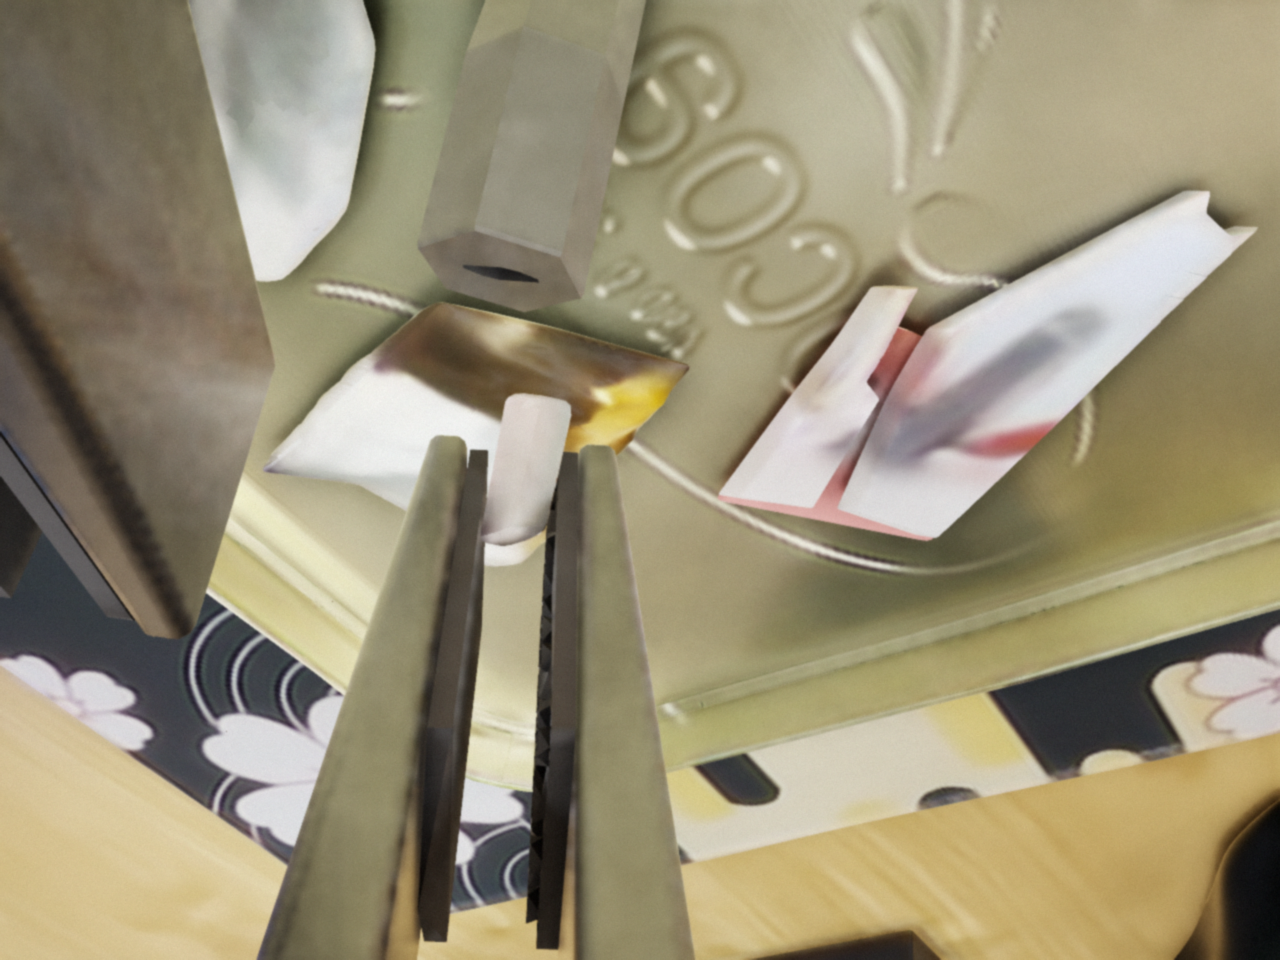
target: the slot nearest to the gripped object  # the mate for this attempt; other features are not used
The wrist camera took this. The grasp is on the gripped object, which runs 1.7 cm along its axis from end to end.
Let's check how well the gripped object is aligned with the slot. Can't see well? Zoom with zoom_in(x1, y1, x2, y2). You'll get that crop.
zoom_in(370, 170, 790, 590)
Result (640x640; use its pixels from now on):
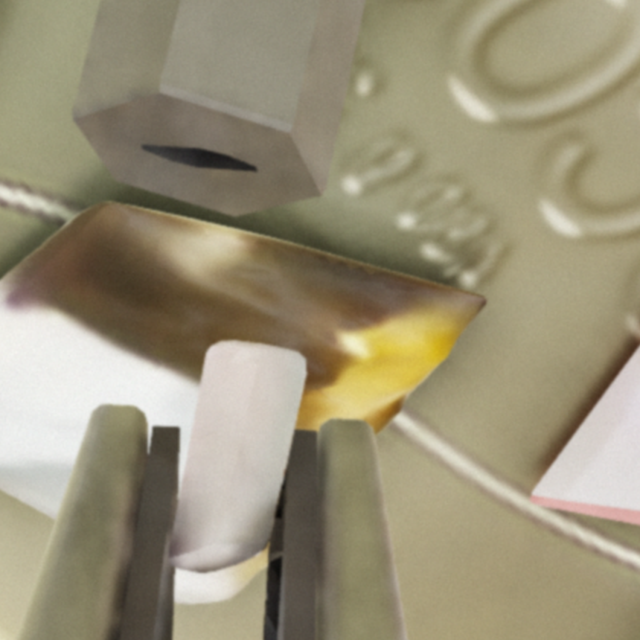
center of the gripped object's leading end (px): (260, 343)
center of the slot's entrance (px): (199, 158)
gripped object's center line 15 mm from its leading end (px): (217, 547)
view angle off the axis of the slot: 65°
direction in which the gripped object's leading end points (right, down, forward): [0.18, -0.95, 0.25]
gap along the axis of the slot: 0.0115 m

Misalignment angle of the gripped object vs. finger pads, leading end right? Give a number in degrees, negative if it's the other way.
8

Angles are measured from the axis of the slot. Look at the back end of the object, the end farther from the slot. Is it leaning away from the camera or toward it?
Away

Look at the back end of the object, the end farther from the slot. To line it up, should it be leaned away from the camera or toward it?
Toward it

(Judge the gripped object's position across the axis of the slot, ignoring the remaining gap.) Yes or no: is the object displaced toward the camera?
No

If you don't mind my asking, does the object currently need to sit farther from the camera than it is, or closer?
closer

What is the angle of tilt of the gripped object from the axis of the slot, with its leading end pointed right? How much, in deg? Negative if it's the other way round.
0
